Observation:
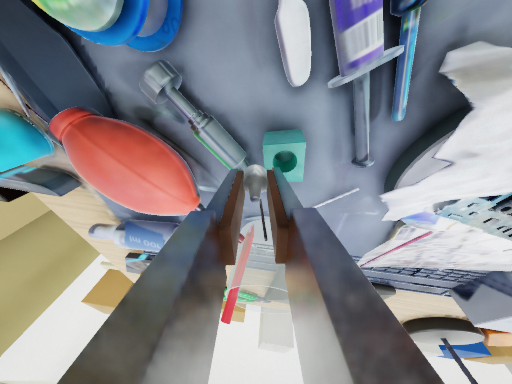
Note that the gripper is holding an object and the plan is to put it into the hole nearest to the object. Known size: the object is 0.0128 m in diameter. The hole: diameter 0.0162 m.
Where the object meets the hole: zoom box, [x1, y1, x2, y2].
[210, 110, 340, 240]
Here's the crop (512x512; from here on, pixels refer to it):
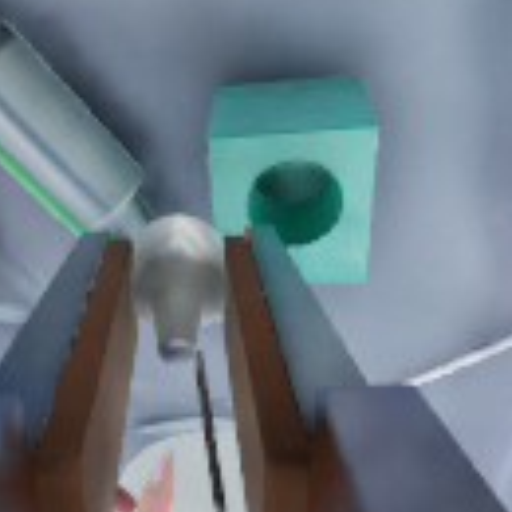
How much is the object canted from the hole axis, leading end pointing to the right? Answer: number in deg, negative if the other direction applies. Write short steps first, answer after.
Leading end at x=179, y=255
30 mm back along its center line: x=173, y=419
If it were straight, that would be at x=144, y=412
The difference has a component of 29.4 px to the right
At about 9.81 px/mm, that's 29.4 / 9.81 = 3.0 mm
Its rear end leans asin(3.0 / 30) = 6° that way, so its leading end points to the left
So: -6
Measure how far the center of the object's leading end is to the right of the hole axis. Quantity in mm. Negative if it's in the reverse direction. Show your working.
Leading end at x=179, y=255, hole at x=294, y=205
Gap along the axis ≈ 22.5 mm
Pushed straight in, it lands at x=195, y=185
Its miss has a component of 100.2 px to the left
Scale that way ≈ 5.93 px/mm
Offset = 100.2 / 5.93 = 16.9 mm
So: -16.9
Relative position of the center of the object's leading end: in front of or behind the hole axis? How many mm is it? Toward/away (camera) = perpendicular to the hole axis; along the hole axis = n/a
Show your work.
Leading end at x=179, y=255, hole at x=294, y=205
Gap along the axis ≈ 22.5 mm
Pushed straight in, it lands at x=195, y=185
Its miss has a component of 14.9 px toward the viewer
Scale that way ≈ 5.42 px/mm
Offset = 14.9 / 5.42 = 2.7 mm
So: 2.7 mm in front
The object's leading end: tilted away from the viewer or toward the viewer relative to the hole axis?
Toward
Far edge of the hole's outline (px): x=288, y=246
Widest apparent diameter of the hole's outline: 99 px
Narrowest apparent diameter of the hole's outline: 86 px
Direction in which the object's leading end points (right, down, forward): [0.02, -0.64, 0.77]
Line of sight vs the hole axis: 27°
